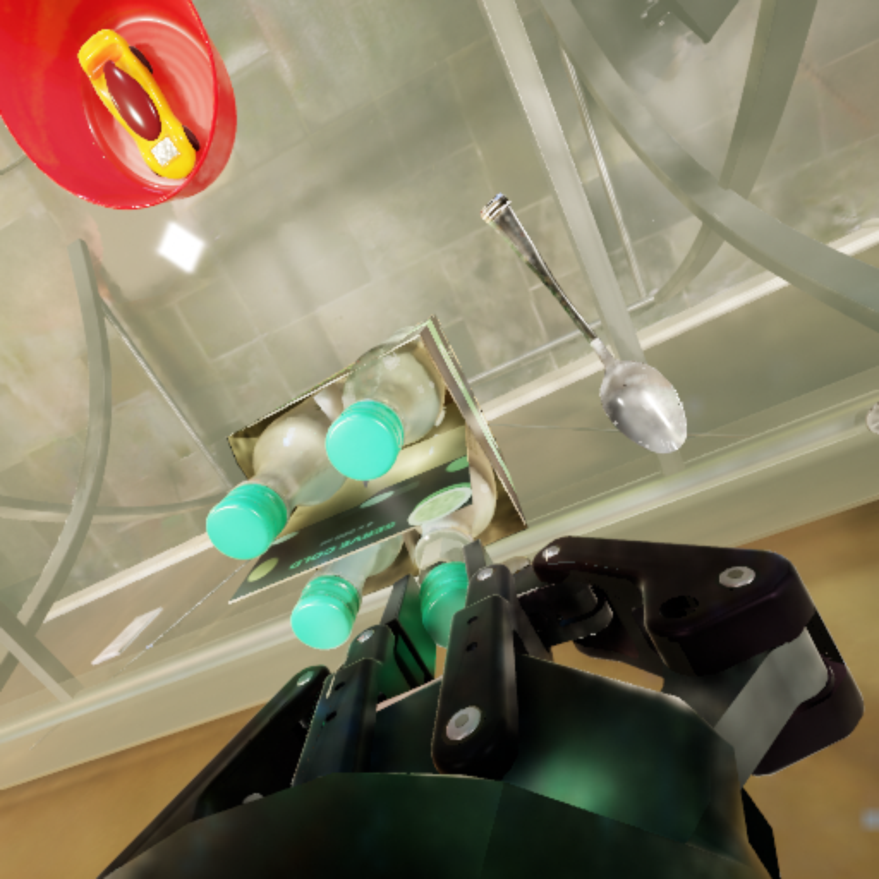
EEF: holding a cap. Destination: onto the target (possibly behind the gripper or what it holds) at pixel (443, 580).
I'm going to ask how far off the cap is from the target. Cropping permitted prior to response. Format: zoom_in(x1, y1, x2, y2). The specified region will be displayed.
zoom_in(360, 480, 540, 660)
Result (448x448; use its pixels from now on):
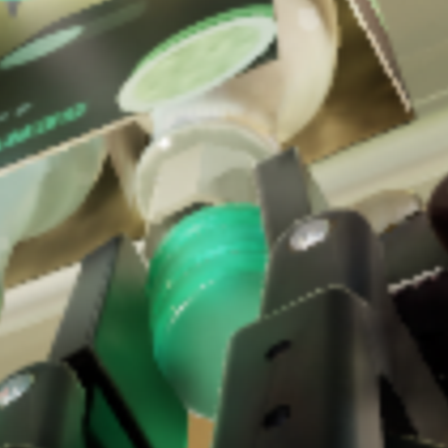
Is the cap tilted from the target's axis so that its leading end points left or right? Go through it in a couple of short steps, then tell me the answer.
Leading end at (230, 276)
10 mm back along its center line: (239, 319)
If it were straight, that would be at (228, 323)
The difference has a component of 10.7 px right
At about 7.1 px/mm, that's 10.7 / 7.1 = 1.5 mm
Its tail end leans asin(1.5 / 10) = 9° that way, so its leading end points left
Answer: left
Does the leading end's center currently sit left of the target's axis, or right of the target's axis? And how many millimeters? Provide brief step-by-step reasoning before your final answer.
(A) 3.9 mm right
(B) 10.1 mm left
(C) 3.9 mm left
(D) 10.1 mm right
Leading end at (230, 276), target at (206, 249)
Gap along the axis ≈ 5.1 mm
Pushed straight on, it lands at (232, 254)
Its miss has a component of 25.5 px right
Scale that way ≈ 6.51 px/mm
Offset = 25.5 / 6.51 = 3.9 mm
Answer: A
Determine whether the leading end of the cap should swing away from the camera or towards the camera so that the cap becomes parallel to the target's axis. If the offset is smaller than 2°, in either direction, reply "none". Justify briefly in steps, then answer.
Leading end at (230, 276)
10 mm back along its center line: (239, 319)
If it were straight, that would be at (228, 323)
The difference has a component of 4.4 px towards the camera
At about 5.77 px/mm, that's 4.4 / 5.77 = 0.8 mm
Its tail end leans asin(0.8 / 10) = 5° that way, so its leading end points away from the camera
Answer: towards
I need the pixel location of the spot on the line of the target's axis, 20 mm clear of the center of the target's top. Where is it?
(198, 344)
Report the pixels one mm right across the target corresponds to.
6.5
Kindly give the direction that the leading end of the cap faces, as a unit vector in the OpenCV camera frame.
[-0.09, -0.28, 0.96]
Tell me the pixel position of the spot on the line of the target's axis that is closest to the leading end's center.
(204, 271)
